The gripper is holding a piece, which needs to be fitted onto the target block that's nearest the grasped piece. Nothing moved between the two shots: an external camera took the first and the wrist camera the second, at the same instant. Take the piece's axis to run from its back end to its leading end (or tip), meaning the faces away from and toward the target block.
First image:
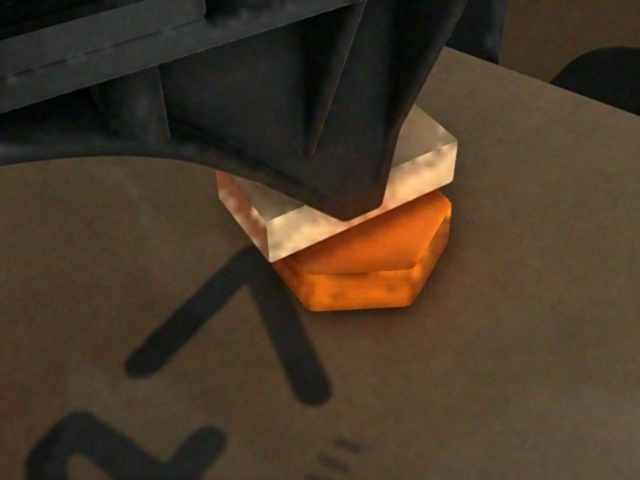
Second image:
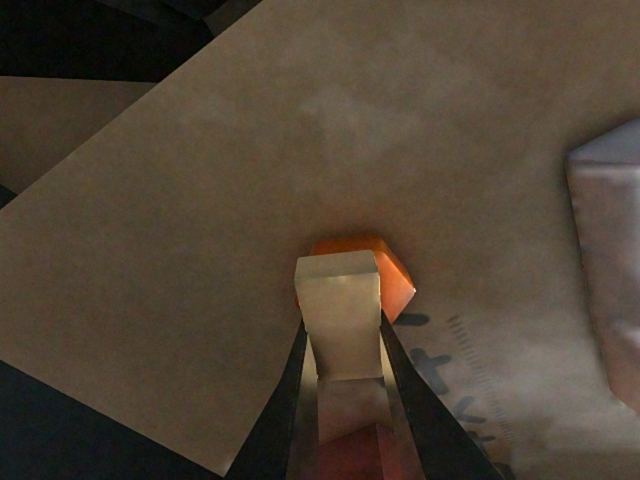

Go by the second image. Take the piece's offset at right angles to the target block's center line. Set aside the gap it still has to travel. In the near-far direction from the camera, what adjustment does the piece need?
Move it nearer the camera.
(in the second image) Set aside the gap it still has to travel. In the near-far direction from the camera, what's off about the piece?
It's too far from the camera.
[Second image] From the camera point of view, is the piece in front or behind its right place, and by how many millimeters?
Behind, 2.1 mm
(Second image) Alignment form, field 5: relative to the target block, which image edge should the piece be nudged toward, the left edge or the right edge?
Right edge
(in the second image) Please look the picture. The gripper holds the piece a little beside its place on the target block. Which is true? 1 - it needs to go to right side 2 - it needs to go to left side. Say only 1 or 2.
1
